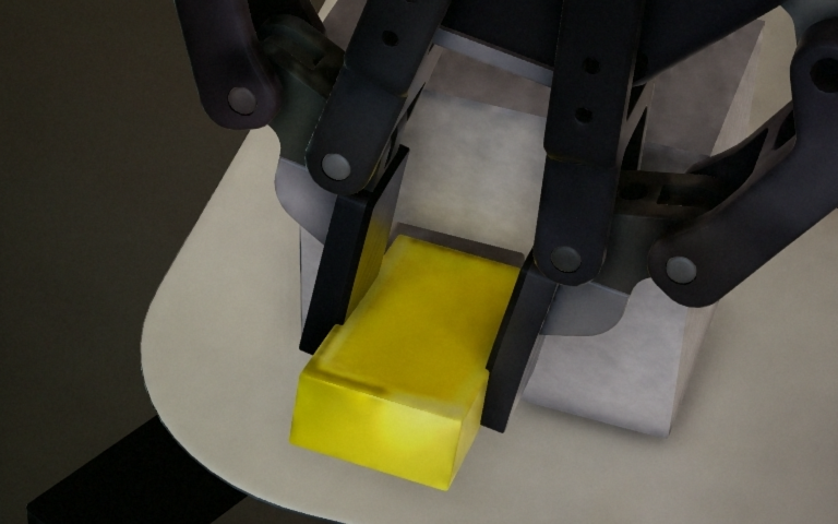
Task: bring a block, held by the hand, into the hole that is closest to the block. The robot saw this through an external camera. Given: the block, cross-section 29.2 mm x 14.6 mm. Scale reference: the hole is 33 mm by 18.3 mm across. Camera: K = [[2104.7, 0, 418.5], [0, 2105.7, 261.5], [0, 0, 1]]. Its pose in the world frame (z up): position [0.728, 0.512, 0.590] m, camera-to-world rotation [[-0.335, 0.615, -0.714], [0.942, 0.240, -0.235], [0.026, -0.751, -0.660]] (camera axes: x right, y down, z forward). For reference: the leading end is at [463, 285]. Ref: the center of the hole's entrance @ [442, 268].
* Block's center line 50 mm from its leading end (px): [390, 405]
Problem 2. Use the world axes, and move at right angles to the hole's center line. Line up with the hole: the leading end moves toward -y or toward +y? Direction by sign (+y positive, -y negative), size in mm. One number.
-6
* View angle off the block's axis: 29 deg
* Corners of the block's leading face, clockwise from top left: [399, 232], [542, 273], [528, 337], [387, 297]
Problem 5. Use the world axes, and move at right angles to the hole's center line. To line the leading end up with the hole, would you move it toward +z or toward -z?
-z
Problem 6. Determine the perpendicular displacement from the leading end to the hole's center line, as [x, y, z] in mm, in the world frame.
[0.0, -5.7, -0.6]
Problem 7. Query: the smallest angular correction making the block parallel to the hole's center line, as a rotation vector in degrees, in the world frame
[0, 15, -3]
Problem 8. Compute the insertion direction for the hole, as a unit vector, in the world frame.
[-1.00, 0.00, 0.00]
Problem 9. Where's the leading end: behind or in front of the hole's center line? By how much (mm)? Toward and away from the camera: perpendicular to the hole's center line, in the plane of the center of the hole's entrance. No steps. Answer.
In front, 2 mm
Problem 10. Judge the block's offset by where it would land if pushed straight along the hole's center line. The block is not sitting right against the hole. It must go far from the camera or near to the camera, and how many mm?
Far from the camera, by 2 mm.
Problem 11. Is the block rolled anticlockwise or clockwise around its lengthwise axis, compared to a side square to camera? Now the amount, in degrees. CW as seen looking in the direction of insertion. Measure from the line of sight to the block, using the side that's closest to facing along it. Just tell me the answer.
Anticlockwise, 18 deg
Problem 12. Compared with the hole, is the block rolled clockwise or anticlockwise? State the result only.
Clockwise
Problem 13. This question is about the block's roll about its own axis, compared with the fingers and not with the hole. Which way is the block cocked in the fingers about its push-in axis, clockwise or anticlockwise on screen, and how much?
anticlockwise, 6°
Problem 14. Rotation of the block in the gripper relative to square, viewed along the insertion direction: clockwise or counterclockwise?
Counterclockwise
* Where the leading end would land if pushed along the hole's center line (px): [469, 273]
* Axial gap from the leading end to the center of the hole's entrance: 4 mm
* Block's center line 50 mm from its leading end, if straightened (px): [374, 459]
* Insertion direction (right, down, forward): [0.33, -0.62, 0.71]
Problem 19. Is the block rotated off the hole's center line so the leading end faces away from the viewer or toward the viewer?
Away
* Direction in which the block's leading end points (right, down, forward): [0.27, -0.41, 0.87]
